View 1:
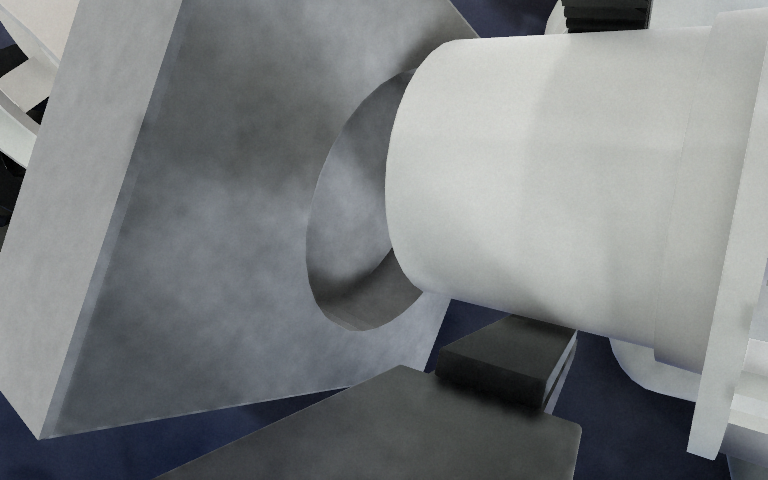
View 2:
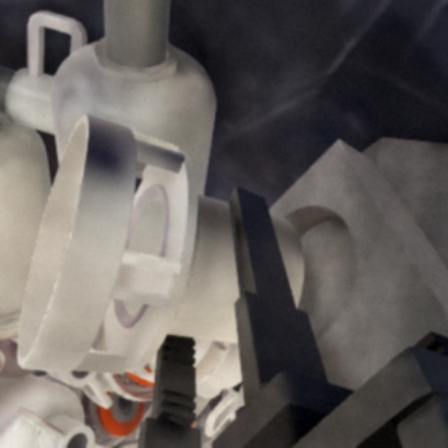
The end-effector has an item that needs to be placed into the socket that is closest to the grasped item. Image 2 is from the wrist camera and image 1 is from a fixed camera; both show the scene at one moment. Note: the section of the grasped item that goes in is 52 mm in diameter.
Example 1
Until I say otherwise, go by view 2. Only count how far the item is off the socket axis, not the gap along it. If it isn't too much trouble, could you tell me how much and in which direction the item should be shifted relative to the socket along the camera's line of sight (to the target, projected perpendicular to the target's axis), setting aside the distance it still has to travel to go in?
9 mm toward the camera
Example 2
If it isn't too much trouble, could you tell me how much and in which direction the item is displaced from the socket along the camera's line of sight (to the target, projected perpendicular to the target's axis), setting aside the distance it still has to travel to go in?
9 mm away from the camera
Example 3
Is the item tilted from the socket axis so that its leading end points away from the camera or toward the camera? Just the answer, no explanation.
toward
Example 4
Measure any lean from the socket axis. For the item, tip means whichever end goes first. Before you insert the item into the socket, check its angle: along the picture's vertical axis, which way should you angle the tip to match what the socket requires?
Down
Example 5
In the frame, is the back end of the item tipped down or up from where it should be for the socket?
down
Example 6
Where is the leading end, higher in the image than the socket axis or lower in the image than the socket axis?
lower
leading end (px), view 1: (453, 171)
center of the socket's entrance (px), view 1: (404, 207)
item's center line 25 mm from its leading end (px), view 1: (574, 184)
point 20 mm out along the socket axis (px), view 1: (486, 237)
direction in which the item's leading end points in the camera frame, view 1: [-0.82, -0.16, 0.54]
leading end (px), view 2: (265, 279)
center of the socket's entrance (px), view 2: (296, 273)
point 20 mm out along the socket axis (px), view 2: (258, 258)
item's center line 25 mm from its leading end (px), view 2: (210, 268)
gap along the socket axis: 7 mm
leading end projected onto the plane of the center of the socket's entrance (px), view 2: (277, 284)
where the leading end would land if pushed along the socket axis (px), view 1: (427, 164)
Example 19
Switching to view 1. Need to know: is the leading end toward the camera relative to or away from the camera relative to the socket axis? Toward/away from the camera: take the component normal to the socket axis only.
away
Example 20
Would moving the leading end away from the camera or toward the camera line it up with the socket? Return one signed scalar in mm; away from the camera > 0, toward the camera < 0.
-3
